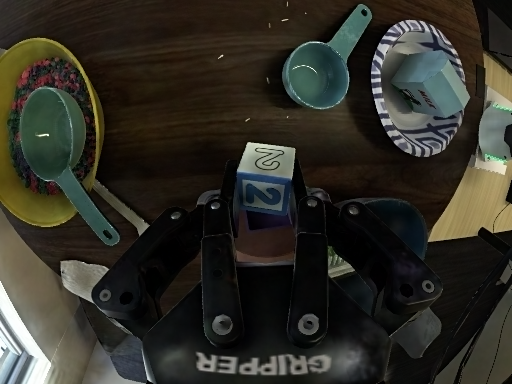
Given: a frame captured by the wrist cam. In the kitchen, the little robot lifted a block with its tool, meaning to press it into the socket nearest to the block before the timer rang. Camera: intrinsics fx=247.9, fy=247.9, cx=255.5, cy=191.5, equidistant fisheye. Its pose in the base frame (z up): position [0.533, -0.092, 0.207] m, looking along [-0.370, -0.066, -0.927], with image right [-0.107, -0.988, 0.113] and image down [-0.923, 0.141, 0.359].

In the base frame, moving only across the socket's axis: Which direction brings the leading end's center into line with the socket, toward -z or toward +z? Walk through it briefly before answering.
Move to the right ≈ 1.3 mm, along [-0.05, -0.99, 0.14]
Move further from the camera ≈ 5.6 mm, along [0.36, -0.15, -0.92]
z: 1.3 × 0.14 + 5.6 × -0.92 = -5.0 mm
Final answer: -z

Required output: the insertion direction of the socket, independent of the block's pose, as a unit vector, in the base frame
[-0.93, 0.00, -0.36]

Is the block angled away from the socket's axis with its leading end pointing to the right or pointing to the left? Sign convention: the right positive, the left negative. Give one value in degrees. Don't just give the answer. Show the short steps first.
Leading end at x=265, y=195
30 mm back along its center line: x=267, y=158
If it were straight, that would be at x=264, y=158
The difference has a component of 3.7 px to the right
At about 1.74 px/mm, that's 3.7 / 1.74 = 2.1 mm
Its back end leans asin(2.1 / 30) = 4° that way, so its leading end points to the left
Final answer: -4

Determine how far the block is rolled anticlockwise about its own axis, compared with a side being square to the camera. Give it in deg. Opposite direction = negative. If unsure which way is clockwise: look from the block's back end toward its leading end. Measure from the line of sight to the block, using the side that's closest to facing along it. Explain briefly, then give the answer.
Across its leading end, its midline runs from x=243, y=192 to x=288, y=198
Square to the camera, that would run from x=242, y=194 to x=288, y=196
So it's rolled about 6° clockwise
Final answer: -6

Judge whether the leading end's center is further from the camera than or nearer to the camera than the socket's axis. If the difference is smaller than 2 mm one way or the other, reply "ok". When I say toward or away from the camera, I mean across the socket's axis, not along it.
nearer

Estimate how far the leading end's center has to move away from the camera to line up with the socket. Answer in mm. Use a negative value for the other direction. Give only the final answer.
5.6

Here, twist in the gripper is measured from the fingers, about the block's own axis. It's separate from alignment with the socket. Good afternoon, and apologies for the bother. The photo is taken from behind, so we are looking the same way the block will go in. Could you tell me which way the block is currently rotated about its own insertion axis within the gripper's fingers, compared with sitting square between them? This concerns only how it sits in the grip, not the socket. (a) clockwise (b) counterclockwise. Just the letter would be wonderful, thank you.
a

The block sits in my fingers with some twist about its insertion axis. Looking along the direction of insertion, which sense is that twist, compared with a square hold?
Clockwise

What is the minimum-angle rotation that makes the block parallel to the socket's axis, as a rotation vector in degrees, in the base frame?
[-1, 2, 4]

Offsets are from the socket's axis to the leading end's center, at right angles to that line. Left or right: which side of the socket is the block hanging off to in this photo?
left

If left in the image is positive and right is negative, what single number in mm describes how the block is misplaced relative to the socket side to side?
+1.3 mm

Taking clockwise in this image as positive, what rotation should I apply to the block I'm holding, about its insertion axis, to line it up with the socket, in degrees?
-19°

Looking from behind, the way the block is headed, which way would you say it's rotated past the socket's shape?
Clockwise.
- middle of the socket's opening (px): x=268, y=209
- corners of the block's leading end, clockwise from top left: x=247, y=177, x=290, y=182, x=286, y=216, x=237, y=209
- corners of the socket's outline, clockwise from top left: x=243, y=197, x=284, y=191, x=295, y=223, x=249, y=231
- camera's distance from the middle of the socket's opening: 18.1 cm
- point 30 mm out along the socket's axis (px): x=267, y=178
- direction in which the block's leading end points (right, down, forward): [-0.01, 0.71, 0.70]
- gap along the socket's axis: 20.0 mm
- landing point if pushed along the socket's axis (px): x=266, y=215
